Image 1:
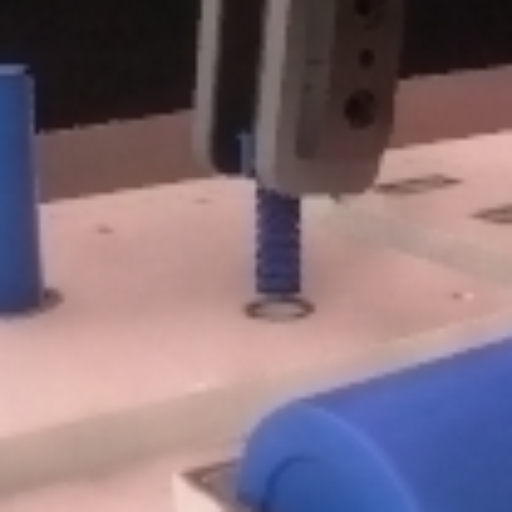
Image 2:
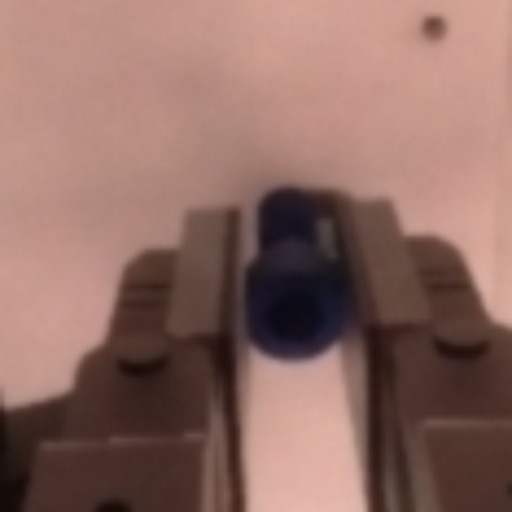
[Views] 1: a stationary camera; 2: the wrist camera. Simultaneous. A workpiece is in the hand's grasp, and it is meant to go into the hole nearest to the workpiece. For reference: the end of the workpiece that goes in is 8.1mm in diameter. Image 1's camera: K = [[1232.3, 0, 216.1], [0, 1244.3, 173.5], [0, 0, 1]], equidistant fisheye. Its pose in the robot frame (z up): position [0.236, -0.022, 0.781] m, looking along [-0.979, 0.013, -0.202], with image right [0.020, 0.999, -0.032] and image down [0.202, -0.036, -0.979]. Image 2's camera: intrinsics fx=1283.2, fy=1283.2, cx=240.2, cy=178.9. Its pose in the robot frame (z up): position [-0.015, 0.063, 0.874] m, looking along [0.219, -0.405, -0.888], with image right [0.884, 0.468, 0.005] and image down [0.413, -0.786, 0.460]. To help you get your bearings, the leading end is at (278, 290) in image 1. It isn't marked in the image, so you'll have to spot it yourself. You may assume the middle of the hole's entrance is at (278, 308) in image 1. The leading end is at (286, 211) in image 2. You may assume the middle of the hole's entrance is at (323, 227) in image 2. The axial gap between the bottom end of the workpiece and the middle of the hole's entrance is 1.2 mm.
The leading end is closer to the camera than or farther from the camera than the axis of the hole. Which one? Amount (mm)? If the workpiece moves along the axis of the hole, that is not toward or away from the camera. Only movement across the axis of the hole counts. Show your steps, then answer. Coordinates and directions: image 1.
Image 1: leading end at (278, 290), hole at (278, 308)
Image 2: leading end at (286, 211), hole at (323, 227)
Let g be the gap along the axis, d the offset away from image 1's camera, and s the offset to the right in image 1
s ≈ 0.0 mm
In image 1 it looks 3.1 mm out along the axis: 0.95 g + 0.31 d = 3.1
In image 2 it looks -4.8 mm across the axis (right is positive): -0.77 d + 0.64 s = -4.8
Solving: g = 1.2 mm, d = 6.2 mm
=> 6.2 mm farther

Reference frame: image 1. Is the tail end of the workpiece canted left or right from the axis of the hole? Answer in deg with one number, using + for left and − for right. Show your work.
Leading end at (278, 290)
10 mm back along its center line: (278, 234)
If it were straight, that would be at (277, 234)
The difference has a component of 1.2 px right
At about 5.81 px/mm, that's 1.2 / 5.81 = 0.2 mm
Its tail end leans asin(0.2 / 10) = 1° that way, so its leading end points left
=> -1

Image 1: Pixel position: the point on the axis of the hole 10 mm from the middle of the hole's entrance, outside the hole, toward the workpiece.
(277, 250)

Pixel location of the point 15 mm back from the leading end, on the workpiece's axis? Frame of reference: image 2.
(290, 264)

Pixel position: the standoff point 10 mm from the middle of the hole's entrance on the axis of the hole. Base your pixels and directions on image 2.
(328, 264)

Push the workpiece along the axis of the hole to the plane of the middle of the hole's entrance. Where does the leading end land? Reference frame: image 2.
(286, 206)

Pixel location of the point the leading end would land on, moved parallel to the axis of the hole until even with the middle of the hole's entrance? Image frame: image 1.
(278, 297)
